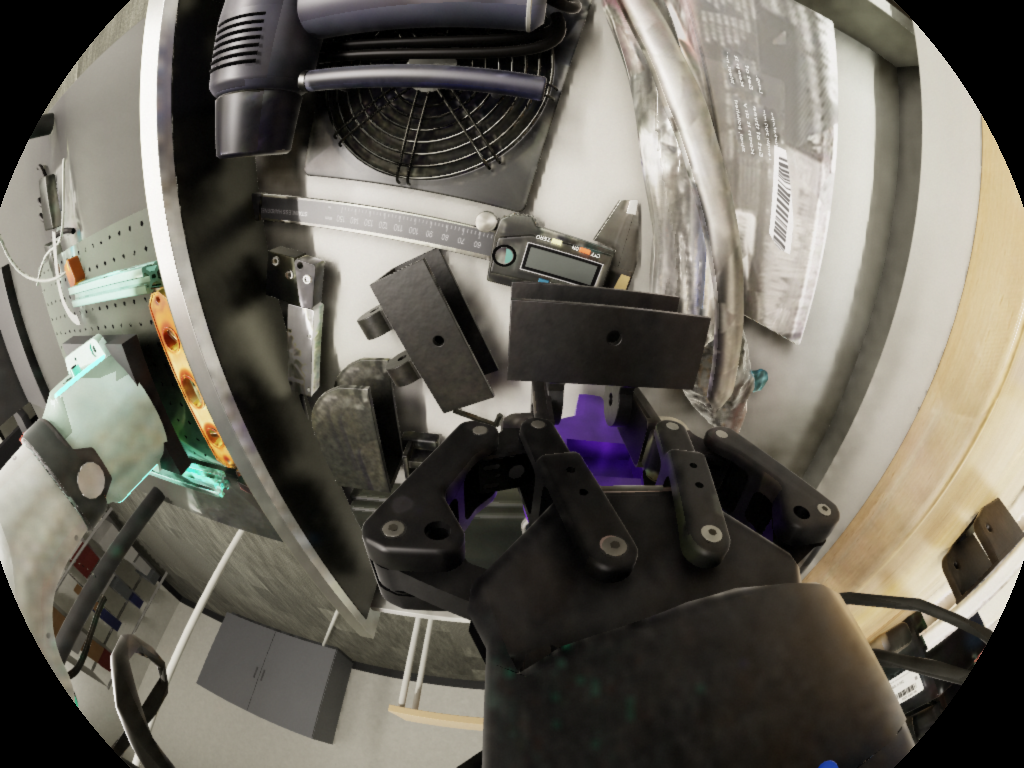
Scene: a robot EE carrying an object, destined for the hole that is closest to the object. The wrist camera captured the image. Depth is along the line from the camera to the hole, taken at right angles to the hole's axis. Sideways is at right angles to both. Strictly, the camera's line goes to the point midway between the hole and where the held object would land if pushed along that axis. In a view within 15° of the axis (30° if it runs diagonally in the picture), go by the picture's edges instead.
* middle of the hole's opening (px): (605, 458)
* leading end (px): (581, 421)
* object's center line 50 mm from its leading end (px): (598, 314)
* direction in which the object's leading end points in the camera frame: [-0.06, 0.89, 0.45]
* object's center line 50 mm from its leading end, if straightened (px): (606, 318)
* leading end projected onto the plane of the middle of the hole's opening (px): (571, 458)

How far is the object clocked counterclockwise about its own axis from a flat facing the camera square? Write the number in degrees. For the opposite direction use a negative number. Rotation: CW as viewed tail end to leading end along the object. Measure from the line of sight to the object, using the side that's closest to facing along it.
+14

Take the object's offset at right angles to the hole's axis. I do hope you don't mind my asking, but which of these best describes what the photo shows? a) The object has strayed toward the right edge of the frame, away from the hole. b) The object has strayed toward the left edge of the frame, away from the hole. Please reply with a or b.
b

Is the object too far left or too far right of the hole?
left

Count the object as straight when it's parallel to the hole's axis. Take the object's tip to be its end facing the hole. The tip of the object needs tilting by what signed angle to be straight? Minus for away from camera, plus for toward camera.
-3°

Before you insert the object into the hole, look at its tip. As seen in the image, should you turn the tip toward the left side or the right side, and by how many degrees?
The left side, 4 degrees

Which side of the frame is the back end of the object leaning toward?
Left

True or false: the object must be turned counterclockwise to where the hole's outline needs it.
False

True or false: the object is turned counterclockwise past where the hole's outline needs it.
True

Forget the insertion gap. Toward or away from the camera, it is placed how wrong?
Too much toward the camera

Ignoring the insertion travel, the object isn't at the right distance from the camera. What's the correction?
Move it farther from the camera.
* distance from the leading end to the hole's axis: 17.4 mm
